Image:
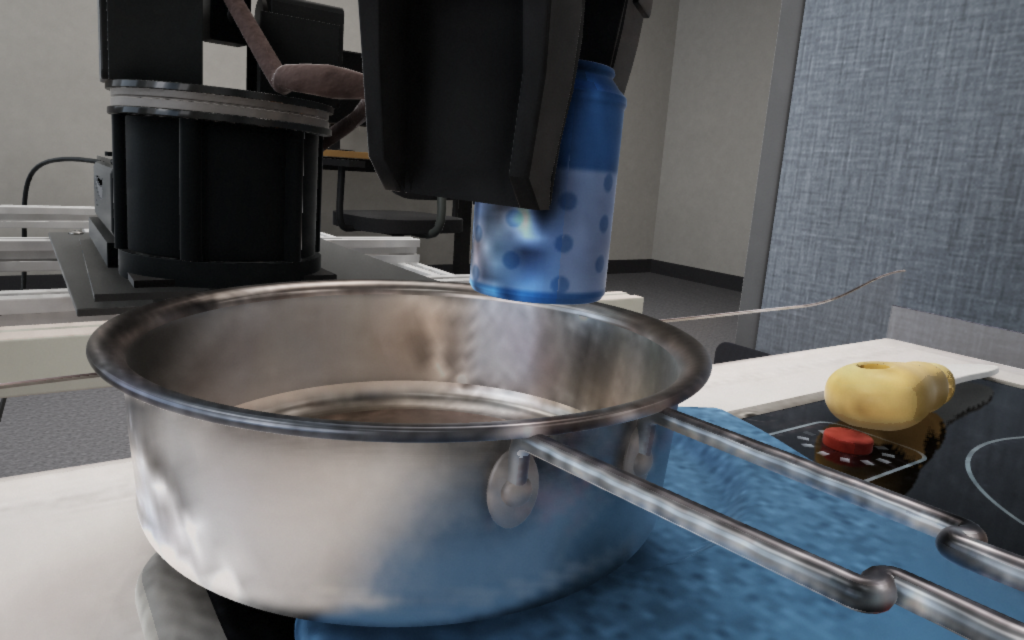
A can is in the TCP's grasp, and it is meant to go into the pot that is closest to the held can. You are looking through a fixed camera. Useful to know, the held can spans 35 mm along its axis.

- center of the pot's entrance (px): (415, 326)
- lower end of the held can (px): (536, 292)
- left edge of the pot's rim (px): (144, 311)
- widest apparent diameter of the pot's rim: 567 px
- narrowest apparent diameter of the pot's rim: 139 px
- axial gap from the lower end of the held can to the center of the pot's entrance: 9 mm
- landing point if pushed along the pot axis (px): (532, 345)
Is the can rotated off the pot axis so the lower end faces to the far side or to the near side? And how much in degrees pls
1° to the near side
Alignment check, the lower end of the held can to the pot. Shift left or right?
left
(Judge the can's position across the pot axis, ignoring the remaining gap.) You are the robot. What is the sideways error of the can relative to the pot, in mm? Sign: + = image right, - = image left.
+20 mm
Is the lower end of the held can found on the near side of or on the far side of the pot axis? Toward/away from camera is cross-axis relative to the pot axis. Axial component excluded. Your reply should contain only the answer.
near side
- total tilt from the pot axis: 1°
